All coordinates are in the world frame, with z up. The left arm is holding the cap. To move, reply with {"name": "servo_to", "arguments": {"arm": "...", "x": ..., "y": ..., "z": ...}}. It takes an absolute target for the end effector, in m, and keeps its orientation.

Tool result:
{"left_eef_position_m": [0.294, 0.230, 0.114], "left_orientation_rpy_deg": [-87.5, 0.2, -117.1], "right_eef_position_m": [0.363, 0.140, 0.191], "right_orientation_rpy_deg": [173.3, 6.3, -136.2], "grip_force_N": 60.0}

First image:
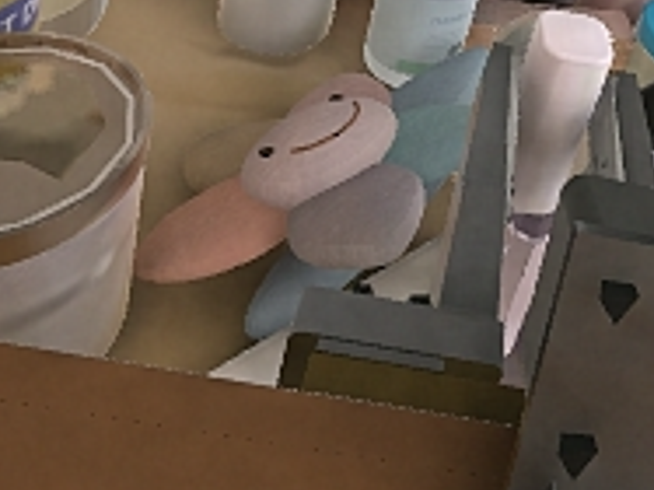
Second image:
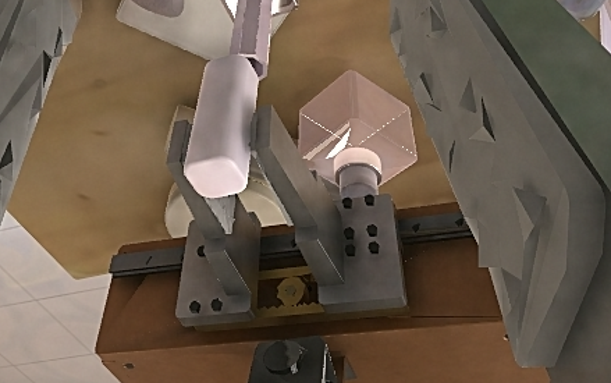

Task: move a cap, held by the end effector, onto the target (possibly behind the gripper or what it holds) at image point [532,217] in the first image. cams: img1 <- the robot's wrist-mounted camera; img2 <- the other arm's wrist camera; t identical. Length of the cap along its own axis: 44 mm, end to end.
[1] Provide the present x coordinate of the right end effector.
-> 0.363 m
